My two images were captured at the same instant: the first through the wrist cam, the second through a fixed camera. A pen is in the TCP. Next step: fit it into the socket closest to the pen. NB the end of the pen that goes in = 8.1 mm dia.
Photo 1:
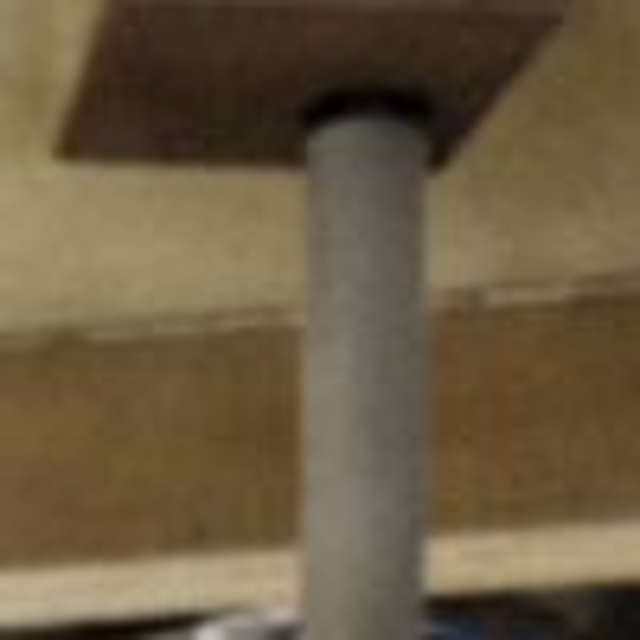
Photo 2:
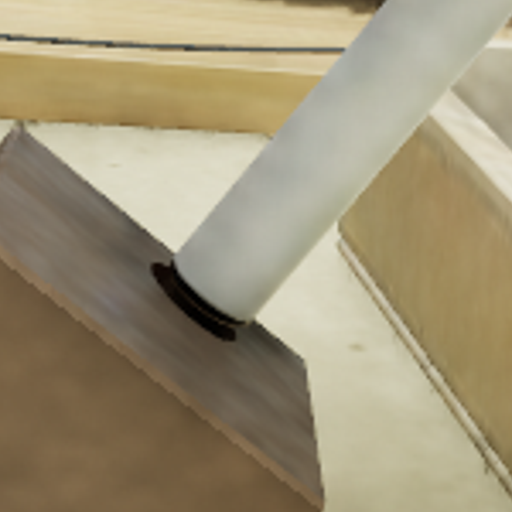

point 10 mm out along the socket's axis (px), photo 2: (278, 213)
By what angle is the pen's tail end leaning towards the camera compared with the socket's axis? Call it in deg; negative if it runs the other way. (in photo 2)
3
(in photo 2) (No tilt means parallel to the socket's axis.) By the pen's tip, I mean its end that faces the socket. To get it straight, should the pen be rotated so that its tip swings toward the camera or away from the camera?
Toward the camera
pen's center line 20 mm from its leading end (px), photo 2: (362, 110)
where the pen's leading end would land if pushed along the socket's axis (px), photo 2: (198, 305)
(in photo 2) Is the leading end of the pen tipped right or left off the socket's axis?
right
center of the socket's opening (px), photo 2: (194, 301)
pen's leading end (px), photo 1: (366, 125)
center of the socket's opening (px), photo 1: (366, 111)
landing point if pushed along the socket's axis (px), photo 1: (366, 113)
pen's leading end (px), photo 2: (205, 297)
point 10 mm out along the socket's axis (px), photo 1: (367, 253)
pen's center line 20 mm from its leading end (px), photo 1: (364, 404)
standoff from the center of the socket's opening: 0.8 mm
